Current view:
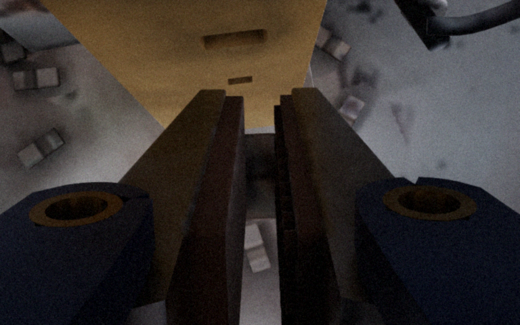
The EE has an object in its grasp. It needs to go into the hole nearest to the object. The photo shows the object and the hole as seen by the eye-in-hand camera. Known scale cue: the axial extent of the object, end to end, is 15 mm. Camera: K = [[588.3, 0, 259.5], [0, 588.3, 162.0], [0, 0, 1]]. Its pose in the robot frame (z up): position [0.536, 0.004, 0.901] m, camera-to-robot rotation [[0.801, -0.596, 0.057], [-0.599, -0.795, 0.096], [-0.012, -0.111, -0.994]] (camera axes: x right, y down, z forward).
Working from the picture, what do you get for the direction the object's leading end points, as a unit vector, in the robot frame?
[0.57, 0.82, -0.01]
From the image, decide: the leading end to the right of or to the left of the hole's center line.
Right
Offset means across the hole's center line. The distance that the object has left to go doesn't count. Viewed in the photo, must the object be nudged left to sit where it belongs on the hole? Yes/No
Yes
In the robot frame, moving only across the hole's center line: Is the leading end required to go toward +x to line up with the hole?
No
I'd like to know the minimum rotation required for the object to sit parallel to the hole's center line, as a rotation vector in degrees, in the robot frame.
[1, 0, 5]
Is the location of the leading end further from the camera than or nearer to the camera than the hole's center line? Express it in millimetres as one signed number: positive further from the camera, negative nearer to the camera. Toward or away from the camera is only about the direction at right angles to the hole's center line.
2.9
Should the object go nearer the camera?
Yes
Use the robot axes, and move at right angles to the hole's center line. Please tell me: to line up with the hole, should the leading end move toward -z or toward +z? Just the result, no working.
+z
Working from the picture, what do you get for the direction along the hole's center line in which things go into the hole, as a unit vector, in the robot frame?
[0.50, 0.87, 0.00]
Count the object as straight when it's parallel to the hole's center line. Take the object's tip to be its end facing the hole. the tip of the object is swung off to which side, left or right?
right
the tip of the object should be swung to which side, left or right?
left
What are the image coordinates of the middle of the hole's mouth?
(233, 39)
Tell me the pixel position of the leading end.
(258, 134)
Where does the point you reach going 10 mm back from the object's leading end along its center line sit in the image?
(260, 189)
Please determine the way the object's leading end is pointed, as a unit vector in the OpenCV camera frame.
[-0.04, -0.99, 0.13]
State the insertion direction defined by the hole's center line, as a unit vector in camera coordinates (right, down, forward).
[-0.12, -0.99, 0.11]
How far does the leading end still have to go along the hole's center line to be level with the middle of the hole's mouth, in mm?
17.0 mm
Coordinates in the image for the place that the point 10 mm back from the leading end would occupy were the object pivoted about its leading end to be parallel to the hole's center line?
(265, 189)
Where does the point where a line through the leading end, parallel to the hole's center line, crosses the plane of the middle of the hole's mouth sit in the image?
(246, 43)
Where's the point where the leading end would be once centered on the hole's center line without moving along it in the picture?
(245, 133)
